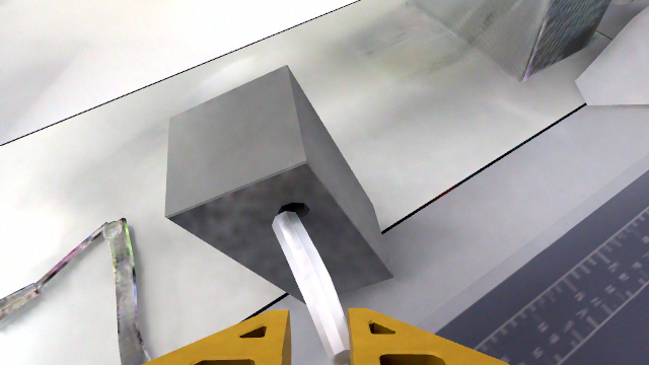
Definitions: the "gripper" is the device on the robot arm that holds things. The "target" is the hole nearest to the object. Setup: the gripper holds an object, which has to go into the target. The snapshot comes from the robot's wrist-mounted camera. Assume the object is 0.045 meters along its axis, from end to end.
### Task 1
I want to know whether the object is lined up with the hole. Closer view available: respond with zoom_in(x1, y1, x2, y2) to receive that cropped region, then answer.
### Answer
zoom_in(190, 175, 380, 365)
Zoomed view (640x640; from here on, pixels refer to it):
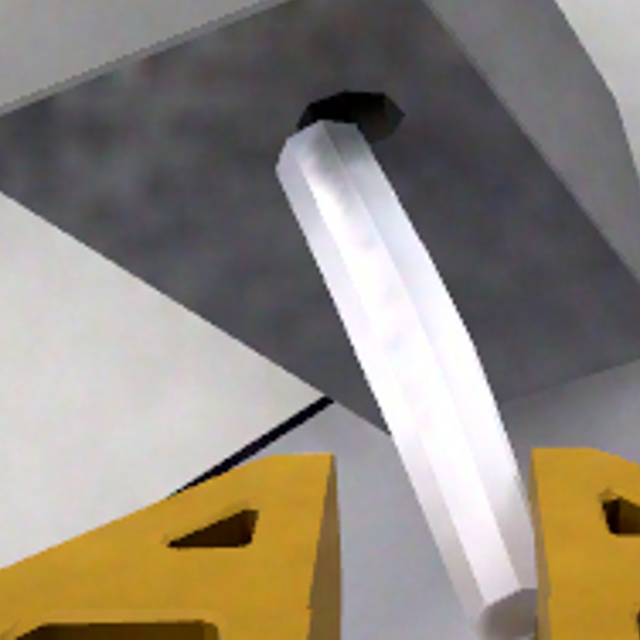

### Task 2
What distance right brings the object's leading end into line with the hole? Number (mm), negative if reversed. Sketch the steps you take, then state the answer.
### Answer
Leading end at [323, 159], hole at [350, 121]
Gap along the axis ≈ 3.4 mm
Pushed straight in, it lands at [318, 126]
Its miss has a component of 32.3 px left
Scale that way ≈ 11.52 px/mm
Offset = 32.3 / 11.52 = 2.8 mm
=> 2.8

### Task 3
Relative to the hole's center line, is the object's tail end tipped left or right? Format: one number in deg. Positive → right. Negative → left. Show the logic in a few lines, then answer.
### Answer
Leading end at [323, 159]
30 mm back along its center line: [447, 419]
If it were straight, that would be at [375, 511]
The difference has a component of 83.4 px right
At about 14.1 px/mm, that's 83.4 / 14.1 = 5.9 mm
Its tail end leans asin(5.9 / 30) = 11° that way, so its leading end points left
=> 11

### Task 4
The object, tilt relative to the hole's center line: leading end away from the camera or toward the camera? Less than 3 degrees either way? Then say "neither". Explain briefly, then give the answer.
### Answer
If it were straight, the object would be seen about 60° from end-on
It's seen about 41° from end-on
Its tail end leans 60 - 41 = 19° toward the camera, so its leading end points away from the camera
=> Away

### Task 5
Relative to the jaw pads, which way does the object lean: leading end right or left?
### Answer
Left

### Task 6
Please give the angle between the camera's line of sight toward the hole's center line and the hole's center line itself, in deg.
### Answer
58 degrees

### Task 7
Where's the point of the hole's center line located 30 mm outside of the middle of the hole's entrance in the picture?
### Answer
[405, 459]
